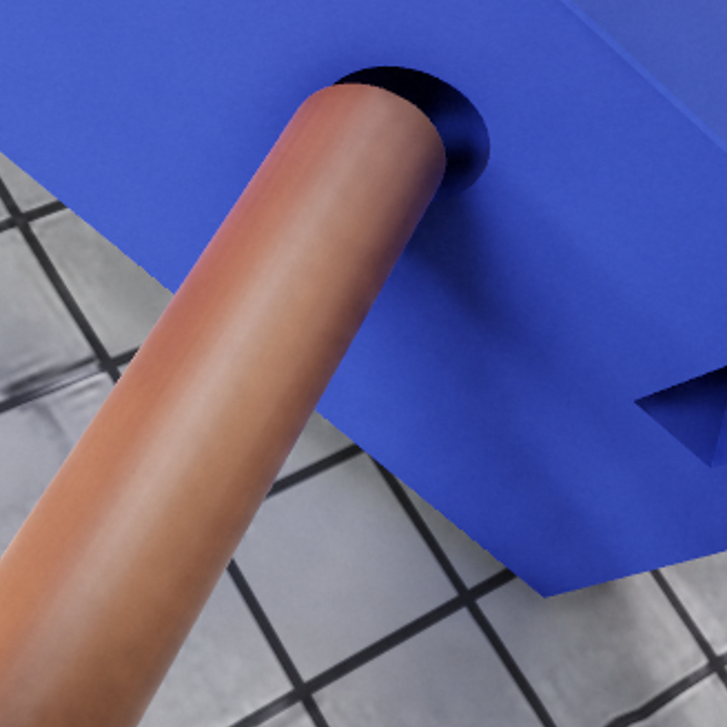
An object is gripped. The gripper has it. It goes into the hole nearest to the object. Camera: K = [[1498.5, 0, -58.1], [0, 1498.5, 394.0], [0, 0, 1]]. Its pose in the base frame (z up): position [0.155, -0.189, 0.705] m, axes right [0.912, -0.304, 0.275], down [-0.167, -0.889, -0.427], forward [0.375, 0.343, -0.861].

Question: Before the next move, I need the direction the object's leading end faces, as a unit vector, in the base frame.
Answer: [0.77, 0.63, 0.00]
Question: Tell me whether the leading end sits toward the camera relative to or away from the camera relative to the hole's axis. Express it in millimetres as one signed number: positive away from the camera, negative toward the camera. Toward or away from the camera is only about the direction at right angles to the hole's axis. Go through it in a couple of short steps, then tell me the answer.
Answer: Leading end at (369, 145), hole at (400, 137)
Gap along the axis ≈ 2.4 mm
Pushed straight in, it lands at (373, 135)
Its miss has a component of 8.8 px away from the camera
Scale that way ≈ 4.61 px/mm
Offset = 8.8 / 4.61 = 1.9 mm
Answer: 1.9
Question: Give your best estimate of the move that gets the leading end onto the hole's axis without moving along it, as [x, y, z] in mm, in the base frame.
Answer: [2.3, -2.5, 2.8]
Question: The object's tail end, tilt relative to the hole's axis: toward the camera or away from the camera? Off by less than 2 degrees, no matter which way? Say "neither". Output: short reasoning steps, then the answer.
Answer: If it were straight, the object would be seen about 44° from end-on
It's seen about 43° from end-on
Its tail end leans 44 - 43 = 1° toward the camera, so its leading end points away from the camera
Answer: neither
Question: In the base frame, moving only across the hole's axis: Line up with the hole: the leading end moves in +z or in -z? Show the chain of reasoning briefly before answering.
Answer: Move right ≈ 4.0 mm, along [0.67, -0.71, 0.23]
Move away from the camera ≈ -1.9 mm, along [0.16, -0.17, -0.97]
z: 4.0 × 0.23 + -1.9 × -0.97 = 2.8 mm
Answer: +z
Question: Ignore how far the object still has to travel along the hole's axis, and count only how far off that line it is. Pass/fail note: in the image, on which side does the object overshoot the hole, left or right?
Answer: Left
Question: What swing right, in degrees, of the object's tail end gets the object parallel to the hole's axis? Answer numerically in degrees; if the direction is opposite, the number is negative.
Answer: 4
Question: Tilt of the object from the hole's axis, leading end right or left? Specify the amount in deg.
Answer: 4 degrees right
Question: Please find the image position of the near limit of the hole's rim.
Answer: (430, 74)
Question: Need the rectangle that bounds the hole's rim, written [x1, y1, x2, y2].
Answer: [315, 66, 490, 202]
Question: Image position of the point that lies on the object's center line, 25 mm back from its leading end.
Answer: (310, 242)
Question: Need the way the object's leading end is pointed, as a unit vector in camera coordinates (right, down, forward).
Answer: [0.51, -0.69, 0.51]
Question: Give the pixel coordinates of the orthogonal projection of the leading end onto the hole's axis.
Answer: (396, 146)
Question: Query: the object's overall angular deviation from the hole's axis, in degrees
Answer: 4
